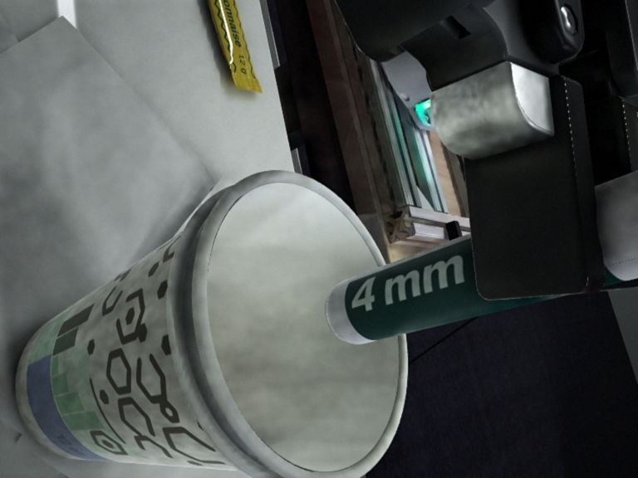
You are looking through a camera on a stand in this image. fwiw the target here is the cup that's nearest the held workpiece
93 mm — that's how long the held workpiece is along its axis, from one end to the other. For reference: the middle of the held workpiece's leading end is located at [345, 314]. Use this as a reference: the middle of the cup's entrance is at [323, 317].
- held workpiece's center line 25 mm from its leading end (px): [411, 294]
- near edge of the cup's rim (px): [214, 347]
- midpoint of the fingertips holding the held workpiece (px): [569, 289]
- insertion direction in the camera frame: [-0.77, 0.30, 0.57]
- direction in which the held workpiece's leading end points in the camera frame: [-0.61, 0.30, 0.73]
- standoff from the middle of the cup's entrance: 7.6 mm
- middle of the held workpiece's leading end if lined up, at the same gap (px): [344, 311]
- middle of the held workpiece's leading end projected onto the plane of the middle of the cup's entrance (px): [324, 320]
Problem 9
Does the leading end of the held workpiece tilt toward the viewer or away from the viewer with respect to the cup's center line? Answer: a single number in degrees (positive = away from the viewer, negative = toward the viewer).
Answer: 13
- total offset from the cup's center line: 0.9 mm
